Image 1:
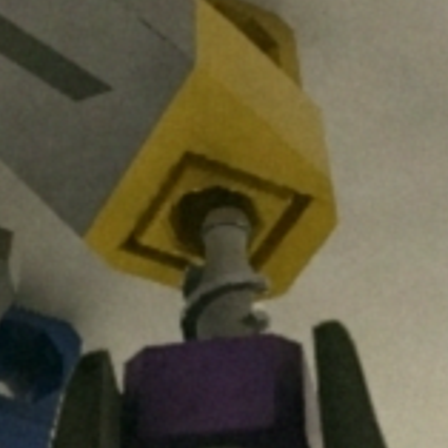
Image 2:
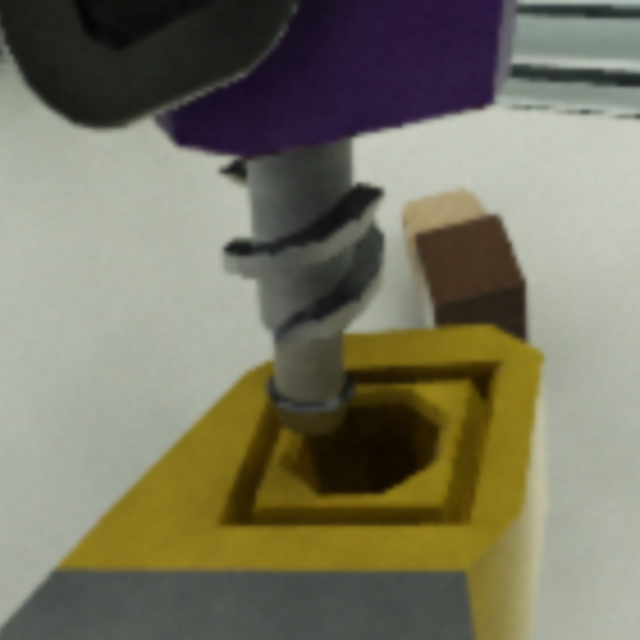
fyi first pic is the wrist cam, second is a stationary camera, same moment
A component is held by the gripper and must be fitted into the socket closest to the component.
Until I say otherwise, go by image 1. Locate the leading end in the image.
[226, 216]
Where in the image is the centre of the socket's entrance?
[213, 223]
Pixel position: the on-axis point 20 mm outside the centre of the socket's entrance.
[217, 343]
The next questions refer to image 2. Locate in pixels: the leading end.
[312, 419]
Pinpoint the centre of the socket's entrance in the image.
[364, 440]
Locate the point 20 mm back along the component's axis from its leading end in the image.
[298, 130]
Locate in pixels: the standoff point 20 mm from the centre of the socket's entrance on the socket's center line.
[307, 170]
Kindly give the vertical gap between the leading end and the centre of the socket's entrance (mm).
2.3 mm
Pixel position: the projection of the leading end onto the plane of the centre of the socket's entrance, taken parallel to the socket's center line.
[318, 444]
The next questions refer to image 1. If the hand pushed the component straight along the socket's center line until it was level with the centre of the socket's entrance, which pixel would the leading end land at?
[225, 204]
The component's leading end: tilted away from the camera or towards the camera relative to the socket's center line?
Towards
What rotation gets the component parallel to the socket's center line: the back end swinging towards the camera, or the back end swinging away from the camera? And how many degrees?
Towards, 10°
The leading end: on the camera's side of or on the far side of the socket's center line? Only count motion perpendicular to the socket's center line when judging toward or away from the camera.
Camera's side
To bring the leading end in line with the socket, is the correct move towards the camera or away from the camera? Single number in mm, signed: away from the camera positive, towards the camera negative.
3.5
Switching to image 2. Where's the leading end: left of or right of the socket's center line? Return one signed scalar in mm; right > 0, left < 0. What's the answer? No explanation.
-3.8
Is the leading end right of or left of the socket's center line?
Left
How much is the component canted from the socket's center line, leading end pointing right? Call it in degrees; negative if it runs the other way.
-11
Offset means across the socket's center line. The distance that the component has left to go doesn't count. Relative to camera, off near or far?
Far
